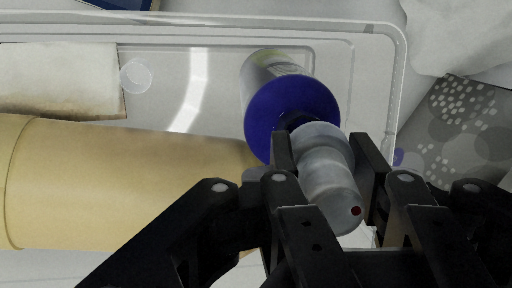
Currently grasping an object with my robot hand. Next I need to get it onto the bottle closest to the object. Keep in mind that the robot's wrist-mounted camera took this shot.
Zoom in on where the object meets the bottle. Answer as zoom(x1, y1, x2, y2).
zoom(250, 70, 420, 240)
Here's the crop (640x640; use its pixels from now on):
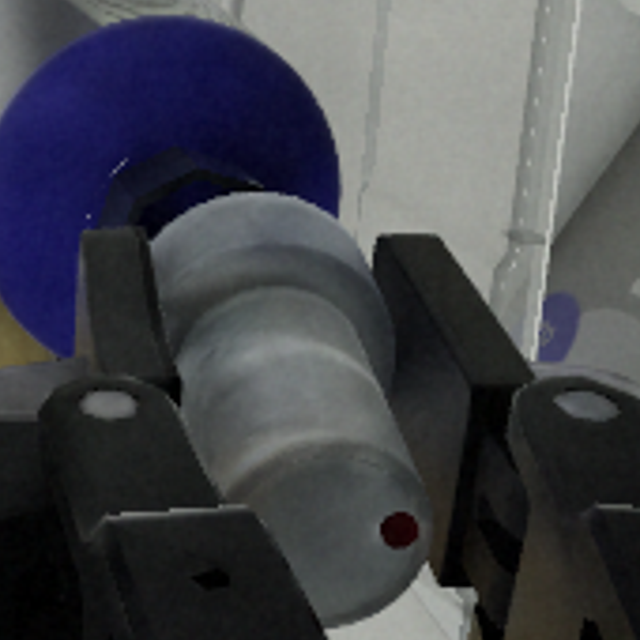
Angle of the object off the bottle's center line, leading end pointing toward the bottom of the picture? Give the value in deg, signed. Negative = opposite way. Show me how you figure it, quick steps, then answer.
Leading end at (248, 307)
30 mm back along its center line: (301, 437)
If it were straight, that would be at (339, 412)
The difference has a component of 24.2 px toward the bottom of the picture
At about 9.78 px/mm, that's 24.2 / 9.78 = 2.5 mm
Its back end leans asin(2.5 / 30) = 5° that way, so its leading end points toward the top of the picture
So: -5
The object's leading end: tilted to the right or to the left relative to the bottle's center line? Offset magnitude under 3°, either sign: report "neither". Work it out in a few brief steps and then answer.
Leading end at (248, 307)
30 mm back along its center line: (301, 437)
If it were straight, that would be at (339, 412)
The difference has a component of 34.7 px to the left
At about 10.23 px/mm, that's 34.7 / 10.23 = 3.4 mm
Its back end leans asin(3.4 / 30) = 7° that way, so its leading end points to the right
So: right
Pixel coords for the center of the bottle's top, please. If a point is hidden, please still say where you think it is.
(200, 256)
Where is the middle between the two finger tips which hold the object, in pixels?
(247, 309)
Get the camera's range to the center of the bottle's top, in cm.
19.3 cm
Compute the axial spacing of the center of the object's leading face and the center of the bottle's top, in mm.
19.4 mm
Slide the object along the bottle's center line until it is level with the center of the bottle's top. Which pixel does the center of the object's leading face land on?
(203, 256)
